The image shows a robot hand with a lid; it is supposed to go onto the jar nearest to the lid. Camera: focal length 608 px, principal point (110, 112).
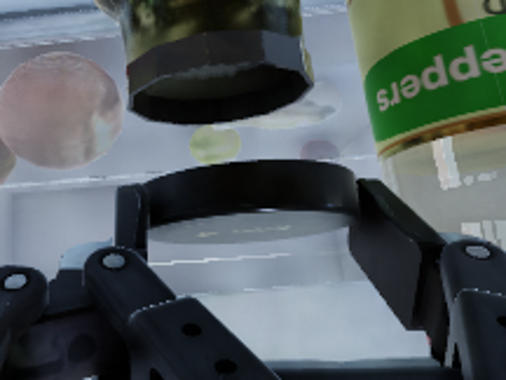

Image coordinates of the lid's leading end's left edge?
(135, 195)
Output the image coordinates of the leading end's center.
(240, 186)
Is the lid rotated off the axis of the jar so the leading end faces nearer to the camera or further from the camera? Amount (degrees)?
1° further
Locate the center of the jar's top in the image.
(218, 98)
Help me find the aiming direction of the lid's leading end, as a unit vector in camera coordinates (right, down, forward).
[-0.04, -0.94, 0.33]
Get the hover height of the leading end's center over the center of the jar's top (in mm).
24.8
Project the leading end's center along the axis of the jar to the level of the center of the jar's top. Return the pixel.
(229, 101)
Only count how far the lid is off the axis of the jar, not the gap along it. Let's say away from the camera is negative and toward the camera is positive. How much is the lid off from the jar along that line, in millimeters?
-4.0 mm
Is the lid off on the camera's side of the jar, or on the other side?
the other side
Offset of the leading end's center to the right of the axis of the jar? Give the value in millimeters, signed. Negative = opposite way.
3.1
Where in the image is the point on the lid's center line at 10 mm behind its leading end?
(245, 223)
